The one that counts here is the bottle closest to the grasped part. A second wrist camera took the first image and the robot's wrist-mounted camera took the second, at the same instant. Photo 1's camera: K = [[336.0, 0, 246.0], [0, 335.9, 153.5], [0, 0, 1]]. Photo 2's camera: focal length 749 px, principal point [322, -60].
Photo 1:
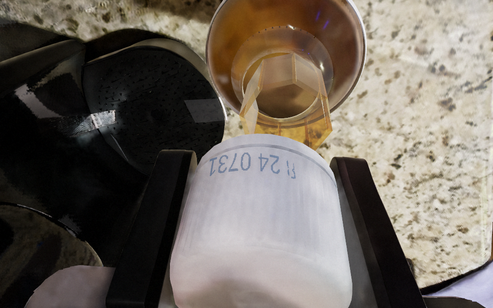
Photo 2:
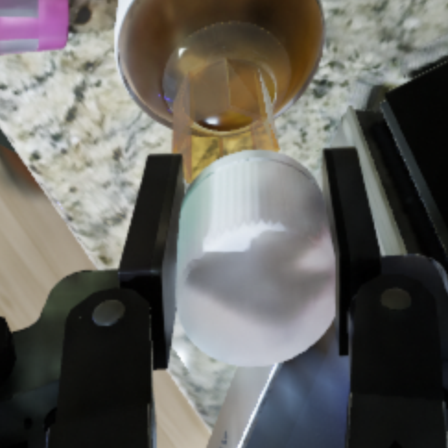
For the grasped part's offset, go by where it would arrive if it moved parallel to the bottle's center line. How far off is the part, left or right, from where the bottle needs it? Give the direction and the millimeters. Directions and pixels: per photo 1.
4.1 mm left
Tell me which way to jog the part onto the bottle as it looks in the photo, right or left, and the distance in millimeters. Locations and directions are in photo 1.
Right, 4.1 millimeters
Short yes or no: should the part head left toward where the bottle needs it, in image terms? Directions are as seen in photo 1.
No
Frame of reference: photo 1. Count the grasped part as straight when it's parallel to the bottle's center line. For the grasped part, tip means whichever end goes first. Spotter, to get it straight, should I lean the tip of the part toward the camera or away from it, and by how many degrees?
Away from the camera, 7°
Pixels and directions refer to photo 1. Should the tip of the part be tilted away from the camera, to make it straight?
Yes
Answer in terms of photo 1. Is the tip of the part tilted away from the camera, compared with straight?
No
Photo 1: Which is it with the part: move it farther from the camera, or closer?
Move it closer to the camera, 2.9 mm.
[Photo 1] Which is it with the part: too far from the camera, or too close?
Too far from the camera, 2.9 mm.
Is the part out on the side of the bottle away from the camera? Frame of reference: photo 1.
Yes
